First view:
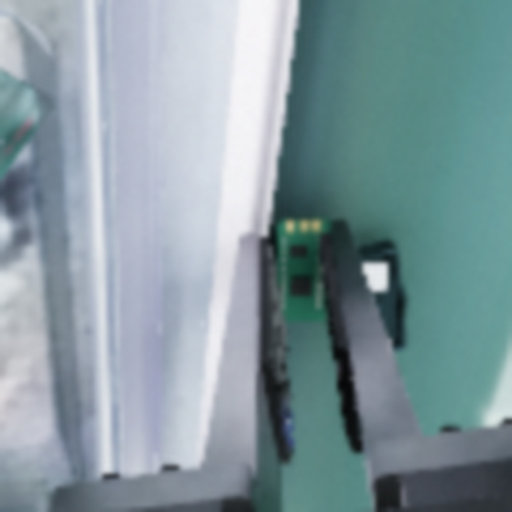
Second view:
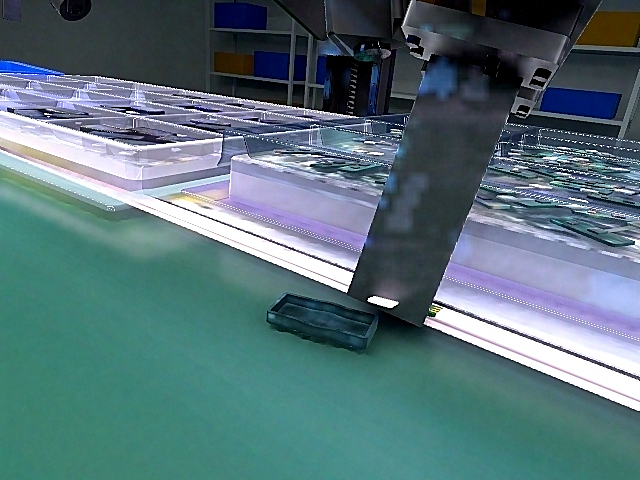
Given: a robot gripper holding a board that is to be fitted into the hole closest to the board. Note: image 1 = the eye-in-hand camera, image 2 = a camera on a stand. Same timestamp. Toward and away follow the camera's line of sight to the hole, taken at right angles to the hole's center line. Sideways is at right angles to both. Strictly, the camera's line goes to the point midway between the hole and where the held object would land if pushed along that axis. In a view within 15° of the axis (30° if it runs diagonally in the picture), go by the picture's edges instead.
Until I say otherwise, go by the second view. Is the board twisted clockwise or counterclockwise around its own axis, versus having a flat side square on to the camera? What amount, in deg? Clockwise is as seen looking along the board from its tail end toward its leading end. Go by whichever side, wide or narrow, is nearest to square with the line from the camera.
Clockwise, 16°

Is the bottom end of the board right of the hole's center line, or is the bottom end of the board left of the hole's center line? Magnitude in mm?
Right, 23 mm

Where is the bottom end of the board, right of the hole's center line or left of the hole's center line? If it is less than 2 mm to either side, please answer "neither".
Right

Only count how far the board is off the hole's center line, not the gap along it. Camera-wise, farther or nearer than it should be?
Farther

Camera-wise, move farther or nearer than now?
Nearer

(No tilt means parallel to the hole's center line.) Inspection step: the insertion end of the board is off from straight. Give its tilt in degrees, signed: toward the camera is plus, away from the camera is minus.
13°

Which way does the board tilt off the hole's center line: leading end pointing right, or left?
Left
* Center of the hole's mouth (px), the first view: (373, 309)
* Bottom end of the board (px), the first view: (301, 270)
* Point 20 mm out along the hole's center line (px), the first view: (407, 368)
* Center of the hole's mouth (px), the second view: (323, 313)
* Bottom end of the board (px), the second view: (396, 302)
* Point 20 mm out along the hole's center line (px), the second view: (329, 255)
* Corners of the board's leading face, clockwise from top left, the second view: (350, 293), (363, 288), (442, 311), (434, 318)
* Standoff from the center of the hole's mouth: 2 mm
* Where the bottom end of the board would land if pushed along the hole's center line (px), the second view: (395, 307)
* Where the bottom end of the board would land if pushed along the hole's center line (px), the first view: (299, 264)
